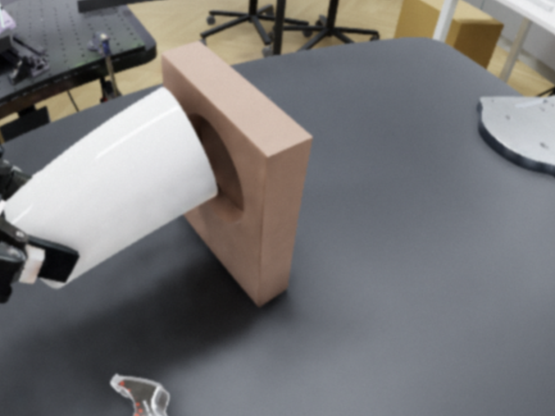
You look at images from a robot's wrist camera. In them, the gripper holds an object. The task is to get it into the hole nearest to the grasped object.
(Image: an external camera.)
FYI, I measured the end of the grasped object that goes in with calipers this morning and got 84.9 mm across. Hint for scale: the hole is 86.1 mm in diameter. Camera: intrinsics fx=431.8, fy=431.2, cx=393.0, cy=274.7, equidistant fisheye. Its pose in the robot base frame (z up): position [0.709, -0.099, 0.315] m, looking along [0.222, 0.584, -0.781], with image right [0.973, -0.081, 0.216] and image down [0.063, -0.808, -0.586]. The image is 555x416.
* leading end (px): (188, 141)
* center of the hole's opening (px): (210, 170)
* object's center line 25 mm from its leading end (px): (156, 160)
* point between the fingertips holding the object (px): (67, 232)
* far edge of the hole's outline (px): (192, 176)
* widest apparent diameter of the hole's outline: 119 px
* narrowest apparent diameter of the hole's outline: 43 px
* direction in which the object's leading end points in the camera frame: [0.74, -0.55, 0.39]
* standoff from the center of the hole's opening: 8.4 mm
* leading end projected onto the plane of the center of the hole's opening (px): (198, 137)
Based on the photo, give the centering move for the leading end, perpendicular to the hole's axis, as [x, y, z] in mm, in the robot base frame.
[9.4, -10.0, -21.0]
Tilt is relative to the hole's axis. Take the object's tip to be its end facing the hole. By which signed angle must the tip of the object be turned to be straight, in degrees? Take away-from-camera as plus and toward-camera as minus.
+10°
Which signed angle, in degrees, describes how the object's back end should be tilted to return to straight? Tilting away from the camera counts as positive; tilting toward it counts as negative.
-10°
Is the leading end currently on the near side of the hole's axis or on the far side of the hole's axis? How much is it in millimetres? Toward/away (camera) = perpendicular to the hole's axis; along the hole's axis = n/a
Can't tell exactly from this view: somewhere between 6.0 mm to the near side and 6.0 mm to the far side. I'd look again from closer, or from another side.
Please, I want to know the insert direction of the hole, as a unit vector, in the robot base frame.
[0.73, 0.68, 0.00]
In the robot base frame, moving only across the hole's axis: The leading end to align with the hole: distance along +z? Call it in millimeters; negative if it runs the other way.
-21.0
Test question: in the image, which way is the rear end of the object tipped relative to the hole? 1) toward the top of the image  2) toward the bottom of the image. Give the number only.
2
